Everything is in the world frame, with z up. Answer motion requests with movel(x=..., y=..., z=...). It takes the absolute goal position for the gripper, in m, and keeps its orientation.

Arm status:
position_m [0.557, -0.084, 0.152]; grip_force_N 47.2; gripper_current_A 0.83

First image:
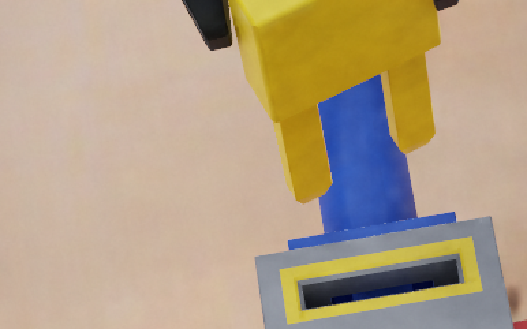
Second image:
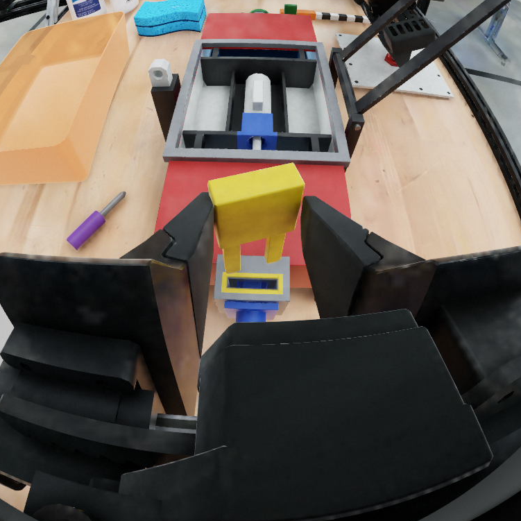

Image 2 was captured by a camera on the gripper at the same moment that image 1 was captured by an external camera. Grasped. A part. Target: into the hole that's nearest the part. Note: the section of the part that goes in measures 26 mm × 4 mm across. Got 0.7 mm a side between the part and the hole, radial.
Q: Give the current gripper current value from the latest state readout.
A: 0.83 A
